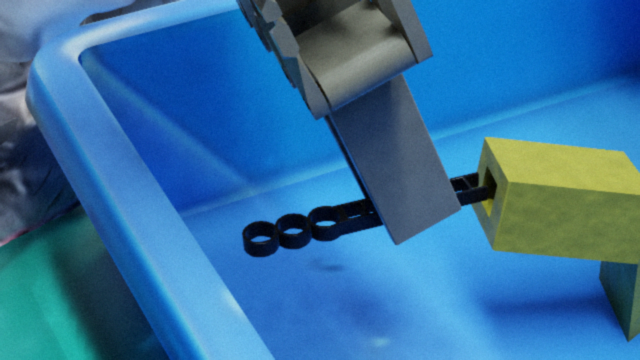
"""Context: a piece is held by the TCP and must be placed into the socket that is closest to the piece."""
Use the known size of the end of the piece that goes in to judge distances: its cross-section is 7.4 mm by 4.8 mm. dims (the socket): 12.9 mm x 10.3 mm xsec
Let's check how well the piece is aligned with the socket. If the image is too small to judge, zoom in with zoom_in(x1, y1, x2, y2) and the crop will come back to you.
zoom_in(440, 150, 540, 250)
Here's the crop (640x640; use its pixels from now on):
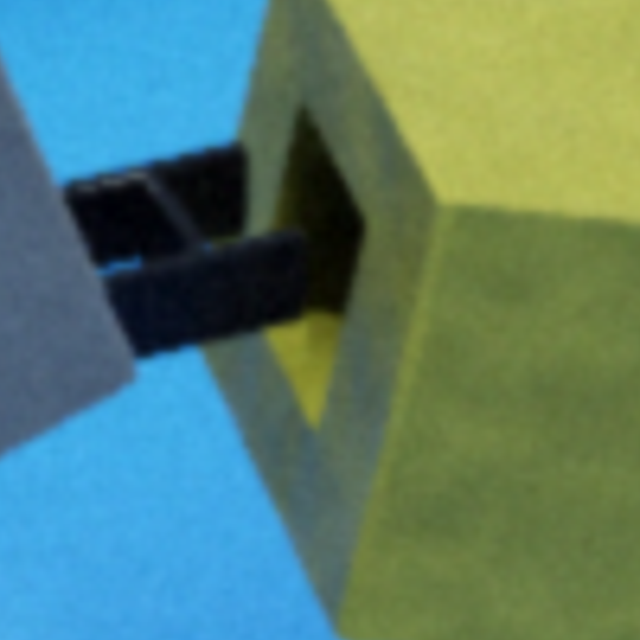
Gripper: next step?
Tilt the piece's tail end 18° up in the image and 3° away from the camera, pivoting on its leading end. Roll it 11° counterclockwise, as seen from its tail end. Shift the piece 2.5 mm away from the camera. Then guide it straight in.
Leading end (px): (272, 230)
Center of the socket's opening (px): (308, 265)
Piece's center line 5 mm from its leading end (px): (164, 255)
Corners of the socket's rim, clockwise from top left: (301, 97), (367, 223), (316, 436), (252, 304)
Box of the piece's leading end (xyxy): [238, 137, 306, 322]
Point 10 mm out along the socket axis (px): (88, 242)
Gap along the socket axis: 2.6 mm
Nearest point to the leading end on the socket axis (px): (252, 259)
